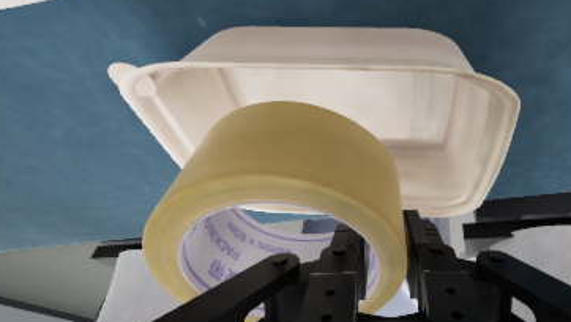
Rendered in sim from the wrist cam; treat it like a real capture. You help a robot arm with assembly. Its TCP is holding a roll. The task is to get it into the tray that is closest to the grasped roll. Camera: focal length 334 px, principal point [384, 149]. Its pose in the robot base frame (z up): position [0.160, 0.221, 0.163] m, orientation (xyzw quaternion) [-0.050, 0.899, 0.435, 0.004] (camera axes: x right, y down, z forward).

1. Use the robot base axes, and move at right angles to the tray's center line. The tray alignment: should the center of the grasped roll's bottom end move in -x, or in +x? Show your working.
Move right ≈ 13.1 mm, along [-0.98, 0.18, 0.00]
Move away from the camera ≈ 0.4 mm, along [0.18, 0.98, 0.00]
x: 13.1 × -0.98 + 0.4 × 0.18 = -12.8 mm
Final answer: -x
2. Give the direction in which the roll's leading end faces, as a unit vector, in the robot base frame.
[0.06, 0.27, -0.96]
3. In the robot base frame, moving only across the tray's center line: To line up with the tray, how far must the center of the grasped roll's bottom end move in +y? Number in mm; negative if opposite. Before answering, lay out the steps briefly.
Move right ≈ 13.1 mm, along [-0.98, 0.18, 0.00]
Move away from the camera ≈ 0.4 mm, along [0.18, 0.98, 0.00]
y: 13.1 × 0.18 + 0.4 × 0.98 = 2.7 mm
Final answer: +2.7
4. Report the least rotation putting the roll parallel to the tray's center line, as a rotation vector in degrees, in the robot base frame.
[-16, 3, 0]
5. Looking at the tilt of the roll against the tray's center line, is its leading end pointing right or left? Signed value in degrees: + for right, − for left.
0
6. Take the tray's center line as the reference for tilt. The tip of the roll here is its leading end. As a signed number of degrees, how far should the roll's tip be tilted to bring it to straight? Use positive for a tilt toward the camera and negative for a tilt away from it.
+16°
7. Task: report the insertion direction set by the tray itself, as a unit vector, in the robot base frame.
[0.00, 0.00, -1.00]
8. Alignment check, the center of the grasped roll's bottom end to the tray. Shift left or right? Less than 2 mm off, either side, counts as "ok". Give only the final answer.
Right
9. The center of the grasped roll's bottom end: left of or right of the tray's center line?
Left
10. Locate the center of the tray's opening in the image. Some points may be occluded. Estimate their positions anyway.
[332, 160]
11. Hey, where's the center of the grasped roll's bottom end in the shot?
[301, 186]
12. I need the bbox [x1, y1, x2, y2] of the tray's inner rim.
[105, 65, 528, 218]
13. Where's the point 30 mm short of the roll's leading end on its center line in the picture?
[289, 232]
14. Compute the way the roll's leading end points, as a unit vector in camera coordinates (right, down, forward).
[-0.03, -0.59, 0.81]
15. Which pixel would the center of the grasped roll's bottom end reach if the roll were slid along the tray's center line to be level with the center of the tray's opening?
[308, 155]
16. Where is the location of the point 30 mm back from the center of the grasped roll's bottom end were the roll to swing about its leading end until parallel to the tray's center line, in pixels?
[288, 241]
